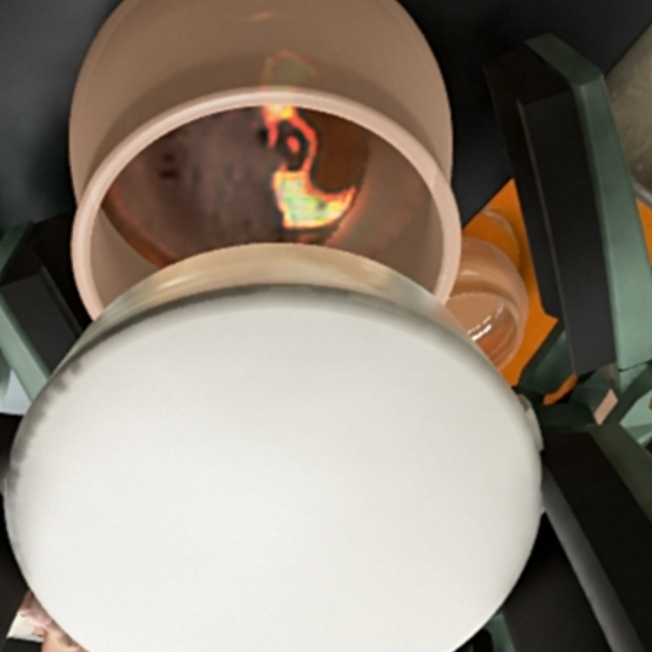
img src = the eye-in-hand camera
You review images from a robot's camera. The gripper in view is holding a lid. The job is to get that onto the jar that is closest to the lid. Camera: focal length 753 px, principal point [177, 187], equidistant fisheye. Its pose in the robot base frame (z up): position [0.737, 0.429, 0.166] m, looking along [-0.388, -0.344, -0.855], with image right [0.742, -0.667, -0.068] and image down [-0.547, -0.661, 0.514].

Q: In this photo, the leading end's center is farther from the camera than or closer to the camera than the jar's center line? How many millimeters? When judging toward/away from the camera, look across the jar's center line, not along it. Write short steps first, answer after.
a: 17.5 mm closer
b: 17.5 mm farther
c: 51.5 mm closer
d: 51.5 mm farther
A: Leading end at [273, 457], jar at [267, 271]
Gap along the axis ≈ 15.6 mm
Pushed straight on, it lands at [270, 370]
Its miss has a component of 99.0 px farther from the camera
Scale that way ≈ 5.67 px/mm
Offset = 99.0 / 5.67 = 17.5 mm
Answer: b
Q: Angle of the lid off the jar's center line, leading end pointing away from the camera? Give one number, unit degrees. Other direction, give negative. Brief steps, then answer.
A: If it were straight, the lid would be seen about 51° from end-on
It's seen about 33° from end-on
Its back end leans 51 - 33 = 18° closer to the camera, so its leading end points farther from the camera
Answer: 18
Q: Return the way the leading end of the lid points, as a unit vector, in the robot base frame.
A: [-0.17, -0.26, -0.95]
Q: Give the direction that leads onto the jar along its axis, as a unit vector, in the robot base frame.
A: [0.00, 0.00, -1.00]
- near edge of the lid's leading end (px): [266, 241]
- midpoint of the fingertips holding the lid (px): [273, 489]
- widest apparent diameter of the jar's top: 390 px
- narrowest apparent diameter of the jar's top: 314 px
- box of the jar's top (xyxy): [70, 89, 460, 404]
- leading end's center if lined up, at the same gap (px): [271, 358]
